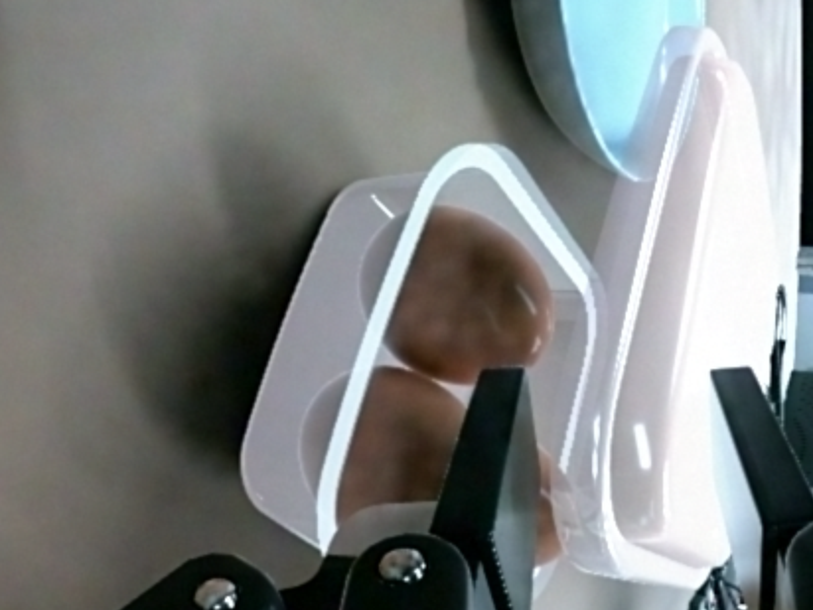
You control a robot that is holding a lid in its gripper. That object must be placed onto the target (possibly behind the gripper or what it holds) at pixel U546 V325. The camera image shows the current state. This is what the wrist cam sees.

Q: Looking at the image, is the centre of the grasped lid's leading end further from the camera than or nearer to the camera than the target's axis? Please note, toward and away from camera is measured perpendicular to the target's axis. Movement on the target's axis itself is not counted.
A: Further
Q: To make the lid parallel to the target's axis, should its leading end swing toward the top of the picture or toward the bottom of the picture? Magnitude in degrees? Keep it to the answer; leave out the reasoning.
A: Up, 0.9 degrees
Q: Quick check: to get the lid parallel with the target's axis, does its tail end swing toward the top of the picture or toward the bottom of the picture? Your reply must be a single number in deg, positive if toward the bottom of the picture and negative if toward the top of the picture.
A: +0.9
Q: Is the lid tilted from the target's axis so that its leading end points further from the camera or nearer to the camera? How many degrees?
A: 0.0 degrees
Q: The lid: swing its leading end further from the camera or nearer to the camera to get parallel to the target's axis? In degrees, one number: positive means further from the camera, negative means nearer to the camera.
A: 0.0
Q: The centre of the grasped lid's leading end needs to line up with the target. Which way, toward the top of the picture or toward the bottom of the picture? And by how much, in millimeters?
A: Down, 1 mm
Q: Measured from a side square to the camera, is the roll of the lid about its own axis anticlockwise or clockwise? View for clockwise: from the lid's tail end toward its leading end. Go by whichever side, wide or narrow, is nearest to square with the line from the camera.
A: Clockwise
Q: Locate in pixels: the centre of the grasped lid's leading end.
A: (685, 338)
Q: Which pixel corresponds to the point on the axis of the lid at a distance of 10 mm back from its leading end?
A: (732, 342)
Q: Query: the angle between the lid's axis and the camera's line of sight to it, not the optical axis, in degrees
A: 75.8 degrees
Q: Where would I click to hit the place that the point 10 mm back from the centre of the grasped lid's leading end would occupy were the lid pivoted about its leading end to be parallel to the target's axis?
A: (732, 343)
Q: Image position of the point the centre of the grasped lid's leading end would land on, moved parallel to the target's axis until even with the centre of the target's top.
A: (551, 323)
